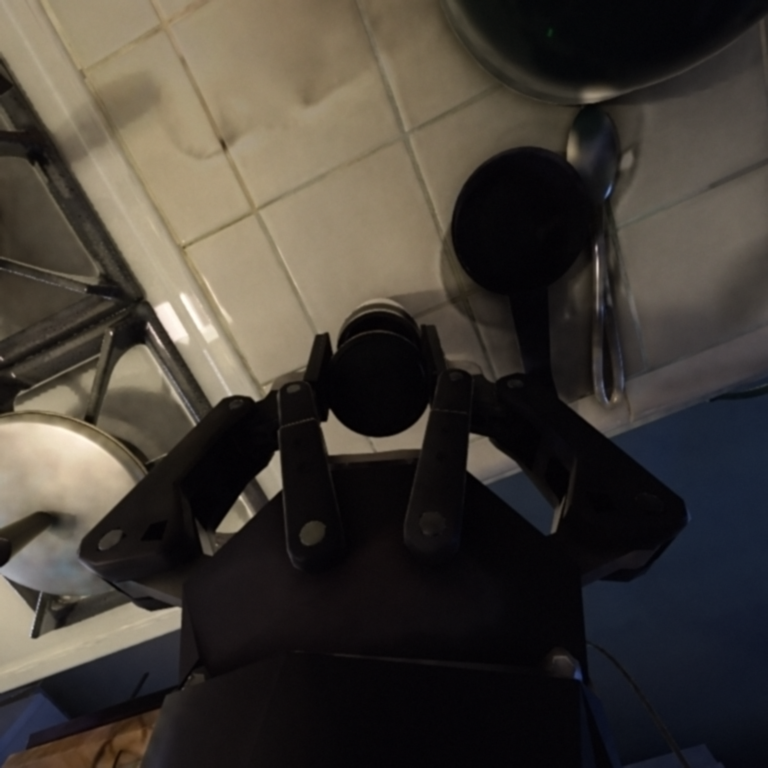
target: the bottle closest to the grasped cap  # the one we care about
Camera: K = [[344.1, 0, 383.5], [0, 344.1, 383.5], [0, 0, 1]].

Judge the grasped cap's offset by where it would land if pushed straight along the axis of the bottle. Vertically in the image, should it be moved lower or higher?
Higher

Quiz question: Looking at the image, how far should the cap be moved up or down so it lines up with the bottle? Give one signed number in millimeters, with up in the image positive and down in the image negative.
+10.4 mm

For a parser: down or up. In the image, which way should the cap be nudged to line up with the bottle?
up

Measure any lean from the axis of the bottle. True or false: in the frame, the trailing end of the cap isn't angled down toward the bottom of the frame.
True

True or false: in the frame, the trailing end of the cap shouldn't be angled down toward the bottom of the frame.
False
